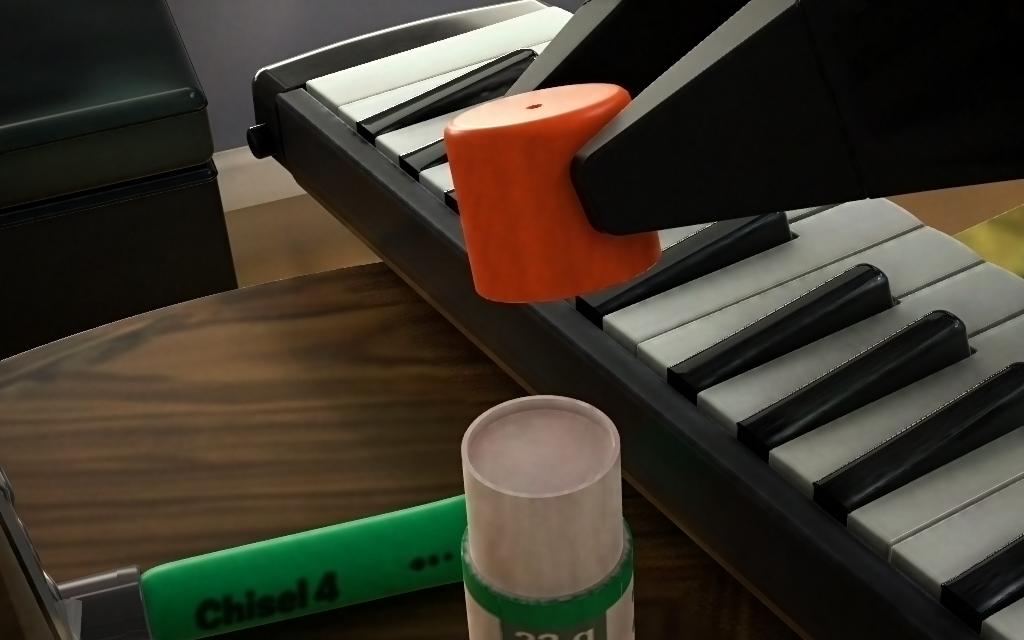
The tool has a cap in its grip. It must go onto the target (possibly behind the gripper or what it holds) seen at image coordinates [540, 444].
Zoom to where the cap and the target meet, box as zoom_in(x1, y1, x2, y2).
zoom_in(330, 20, 860, 550)
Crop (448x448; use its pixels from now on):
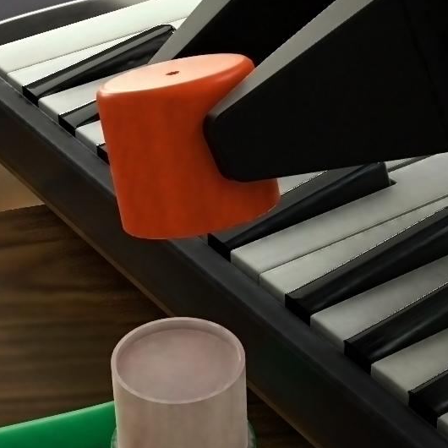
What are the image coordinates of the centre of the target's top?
[177, 358]
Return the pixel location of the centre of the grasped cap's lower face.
[201, 212]
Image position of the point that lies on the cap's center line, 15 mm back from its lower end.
[183, 123]
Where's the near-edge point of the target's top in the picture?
[179, 404]
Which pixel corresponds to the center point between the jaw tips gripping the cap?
[171, 151]
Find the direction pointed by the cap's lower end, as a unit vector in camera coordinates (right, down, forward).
[0.20, 0.94, 0.29]
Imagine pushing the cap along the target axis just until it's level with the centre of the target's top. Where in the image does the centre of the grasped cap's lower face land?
[207, 340]
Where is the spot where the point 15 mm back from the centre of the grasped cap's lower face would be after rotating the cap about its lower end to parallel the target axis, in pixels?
[198, 132]
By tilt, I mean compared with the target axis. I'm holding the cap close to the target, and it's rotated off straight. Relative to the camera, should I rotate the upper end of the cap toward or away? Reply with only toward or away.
toward
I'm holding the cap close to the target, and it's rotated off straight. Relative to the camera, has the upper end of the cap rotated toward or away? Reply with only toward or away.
away
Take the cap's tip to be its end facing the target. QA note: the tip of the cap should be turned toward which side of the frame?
Left
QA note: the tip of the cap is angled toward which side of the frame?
Right
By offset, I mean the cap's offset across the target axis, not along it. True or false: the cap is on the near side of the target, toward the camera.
False
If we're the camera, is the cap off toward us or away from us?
away from us
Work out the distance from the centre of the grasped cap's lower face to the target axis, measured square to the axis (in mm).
6.9
